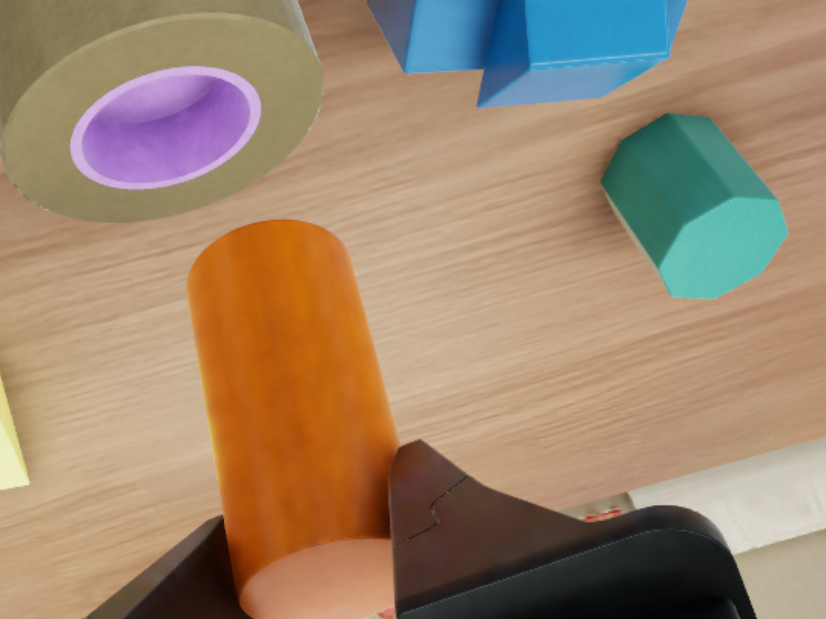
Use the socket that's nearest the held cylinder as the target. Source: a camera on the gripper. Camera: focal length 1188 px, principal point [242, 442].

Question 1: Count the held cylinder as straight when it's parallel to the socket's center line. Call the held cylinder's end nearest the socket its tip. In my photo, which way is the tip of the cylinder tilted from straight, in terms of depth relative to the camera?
Away from the camera
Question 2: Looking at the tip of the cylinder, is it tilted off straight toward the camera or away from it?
Away
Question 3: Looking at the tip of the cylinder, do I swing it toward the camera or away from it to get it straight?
Toward
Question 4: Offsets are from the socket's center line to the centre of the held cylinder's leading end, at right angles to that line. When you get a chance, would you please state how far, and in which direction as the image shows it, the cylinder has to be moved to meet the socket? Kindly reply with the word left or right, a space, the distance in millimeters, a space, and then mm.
left 9.8 mm
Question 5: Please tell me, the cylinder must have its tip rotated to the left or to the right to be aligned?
To the left.
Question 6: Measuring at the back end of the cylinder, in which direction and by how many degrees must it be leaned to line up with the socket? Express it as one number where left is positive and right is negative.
-4.7°
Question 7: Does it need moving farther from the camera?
Yes.
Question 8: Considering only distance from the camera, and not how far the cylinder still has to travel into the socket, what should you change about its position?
Move it farther from the camera
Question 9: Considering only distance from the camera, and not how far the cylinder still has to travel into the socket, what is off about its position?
It is too close to the camera
